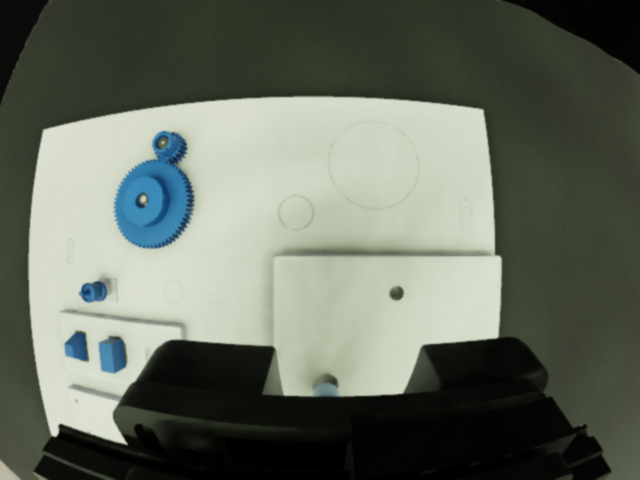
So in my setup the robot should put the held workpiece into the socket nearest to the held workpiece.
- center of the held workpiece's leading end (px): (325, 395)
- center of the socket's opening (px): (325, 385)
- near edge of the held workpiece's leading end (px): (325, 382)
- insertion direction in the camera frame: [0.00, 0.05, 1.00]
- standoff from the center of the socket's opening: 16.6 mm
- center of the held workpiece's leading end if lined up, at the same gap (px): (325, 395)
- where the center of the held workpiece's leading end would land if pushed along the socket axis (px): (325, 385)

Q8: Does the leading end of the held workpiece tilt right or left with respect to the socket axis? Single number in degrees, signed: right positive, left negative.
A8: -1
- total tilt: 8 degrees
